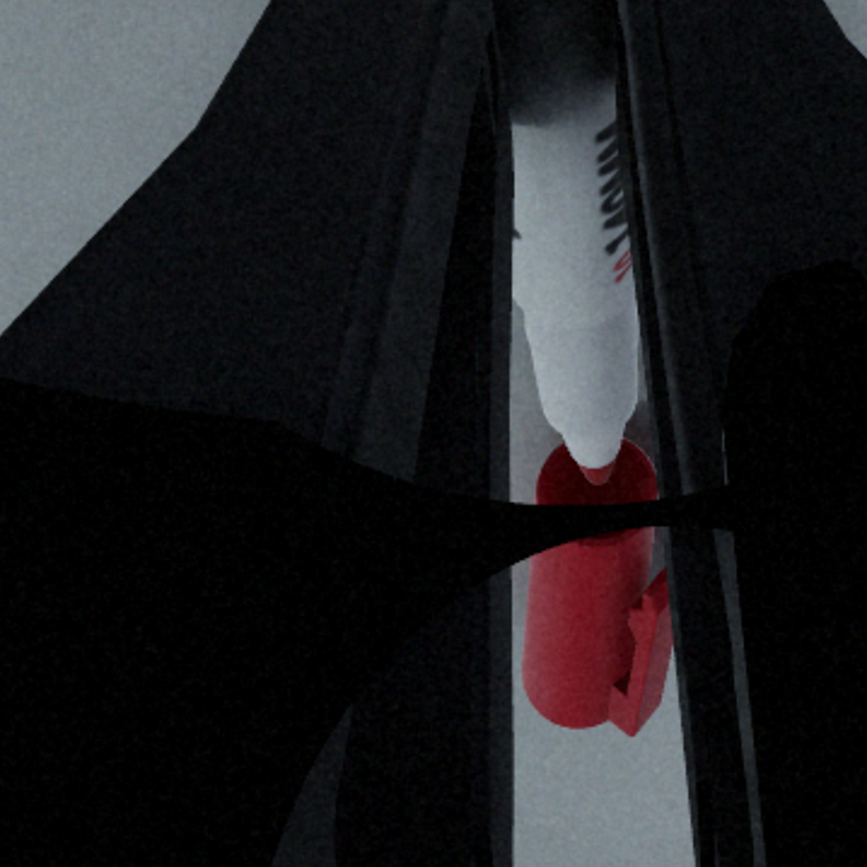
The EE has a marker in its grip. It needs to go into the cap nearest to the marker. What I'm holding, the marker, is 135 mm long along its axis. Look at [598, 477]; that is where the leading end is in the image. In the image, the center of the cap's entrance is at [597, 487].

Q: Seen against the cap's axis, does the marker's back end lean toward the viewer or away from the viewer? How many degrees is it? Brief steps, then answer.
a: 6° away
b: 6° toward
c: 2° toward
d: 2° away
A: If it were straight, the marker would be seen about 27° from end-on
It's seen about 25° from end-on
Its back end leans 27 - 25 = 2° toward the viewer, so its leading end points away from the viewer
=> c
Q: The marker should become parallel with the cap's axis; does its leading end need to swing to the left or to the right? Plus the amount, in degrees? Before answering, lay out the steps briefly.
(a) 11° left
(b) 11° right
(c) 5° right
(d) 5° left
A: Leading end at [598, 477]
50 mm back along its center line: [562, 152]
If it were straight, that would be at [628, 130]
The difference has a component of 63.9 px to the left
At about 14.73 px/mm, that's 63.9 / 14.73 = 4.3 mm
Its back end leans asin(4.3 / 50) = 5° that way, so its leading end points to the right
=> d
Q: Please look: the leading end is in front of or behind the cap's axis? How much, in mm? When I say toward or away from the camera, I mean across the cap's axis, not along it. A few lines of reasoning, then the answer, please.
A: Leading end at [598, 477], cap at [597, 487]
Gap along the axis ≈ 2.6 mm
Pushed straight in, it lands at [597, 491]
Its miss has a component of 4.0 px toward the viewer
Scale that way ≈ 10.85 px/mm
Offset = 4.0 / 10.85 = 0.4 mm
=> 0.4 mm in front
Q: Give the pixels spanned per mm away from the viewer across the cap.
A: 10.8
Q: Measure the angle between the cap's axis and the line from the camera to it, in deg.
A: 26
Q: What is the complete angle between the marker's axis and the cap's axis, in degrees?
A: 6
